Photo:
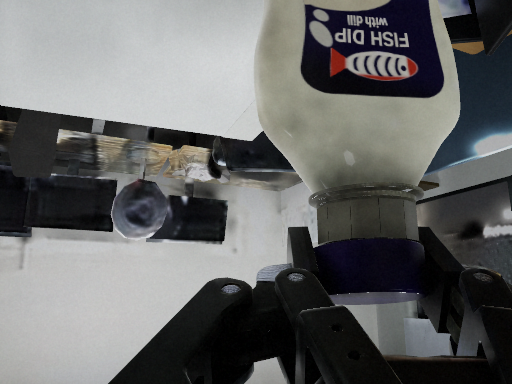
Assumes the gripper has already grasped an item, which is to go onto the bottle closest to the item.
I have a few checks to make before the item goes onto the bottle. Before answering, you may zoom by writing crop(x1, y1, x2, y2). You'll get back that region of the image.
crop(250, 180, 430, 360)
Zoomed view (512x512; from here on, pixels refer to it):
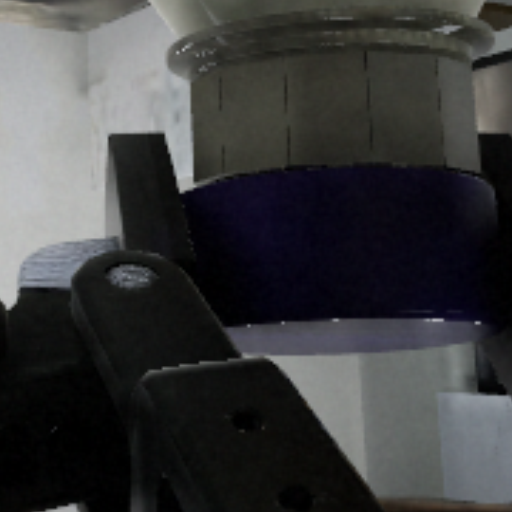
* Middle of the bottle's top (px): (334, 183)
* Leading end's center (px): (321, 201)
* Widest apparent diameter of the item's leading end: 336 px
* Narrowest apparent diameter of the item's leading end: 69 px
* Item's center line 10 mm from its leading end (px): (327, 281)
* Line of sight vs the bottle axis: 83 degrees
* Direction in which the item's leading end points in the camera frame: [0.00, -0.94, 0.34]
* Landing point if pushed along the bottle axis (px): (320, 183)
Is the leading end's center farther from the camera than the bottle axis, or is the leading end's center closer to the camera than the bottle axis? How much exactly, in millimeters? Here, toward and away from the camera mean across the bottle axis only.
Hard to tell from this view: probably between 5.0 mm closer and 8.0 mm farther. I'd look again from closer, or from another side.
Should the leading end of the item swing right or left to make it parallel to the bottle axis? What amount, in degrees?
1 degree right
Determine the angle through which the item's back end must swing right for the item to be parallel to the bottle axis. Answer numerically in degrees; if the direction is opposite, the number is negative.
-1
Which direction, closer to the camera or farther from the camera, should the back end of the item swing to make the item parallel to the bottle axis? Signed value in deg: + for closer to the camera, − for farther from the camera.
-6
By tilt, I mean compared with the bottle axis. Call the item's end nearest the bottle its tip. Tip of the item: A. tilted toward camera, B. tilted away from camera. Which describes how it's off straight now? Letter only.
B
